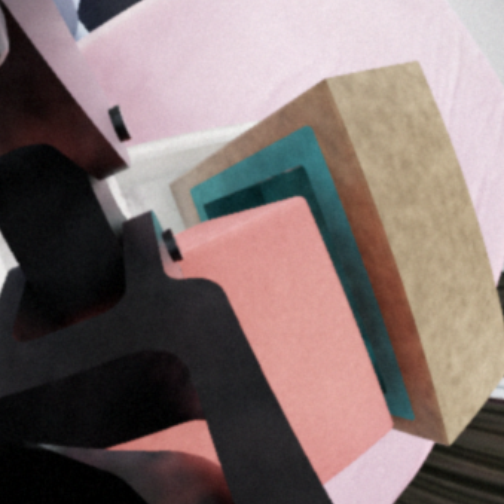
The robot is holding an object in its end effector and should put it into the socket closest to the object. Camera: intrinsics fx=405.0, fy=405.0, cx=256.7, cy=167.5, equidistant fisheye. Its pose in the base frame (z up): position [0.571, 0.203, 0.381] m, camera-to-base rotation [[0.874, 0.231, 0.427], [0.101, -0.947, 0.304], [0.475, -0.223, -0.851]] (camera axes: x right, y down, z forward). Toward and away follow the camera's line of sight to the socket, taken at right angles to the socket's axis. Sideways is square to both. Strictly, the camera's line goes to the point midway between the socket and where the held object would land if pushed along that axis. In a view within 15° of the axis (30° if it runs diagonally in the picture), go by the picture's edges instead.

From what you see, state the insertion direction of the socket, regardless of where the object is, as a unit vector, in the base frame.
[0.86, 0.51, 0.00]
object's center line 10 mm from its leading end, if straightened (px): (262, 325)
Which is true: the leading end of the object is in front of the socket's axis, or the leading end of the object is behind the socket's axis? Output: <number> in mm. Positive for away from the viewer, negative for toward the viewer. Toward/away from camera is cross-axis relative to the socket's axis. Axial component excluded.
-8
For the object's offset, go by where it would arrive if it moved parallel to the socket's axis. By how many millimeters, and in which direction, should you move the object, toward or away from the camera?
8 mm away from the camera
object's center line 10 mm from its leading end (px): (262, 325)
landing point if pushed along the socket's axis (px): (301, 302)
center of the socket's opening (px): (279, 287)
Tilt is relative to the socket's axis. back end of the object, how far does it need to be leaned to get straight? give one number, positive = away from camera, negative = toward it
-4°
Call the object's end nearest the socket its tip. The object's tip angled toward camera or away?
toward
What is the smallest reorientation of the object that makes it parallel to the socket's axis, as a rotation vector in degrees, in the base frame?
[-2, 3, -2]
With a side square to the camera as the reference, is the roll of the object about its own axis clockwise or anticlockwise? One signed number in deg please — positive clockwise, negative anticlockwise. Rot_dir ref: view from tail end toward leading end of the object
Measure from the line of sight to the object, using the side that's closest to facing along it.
20
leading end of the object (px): (288, 310)
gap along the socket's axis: 6 mm
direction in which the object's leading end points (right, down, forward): [0.82, -0.33, 0.47]
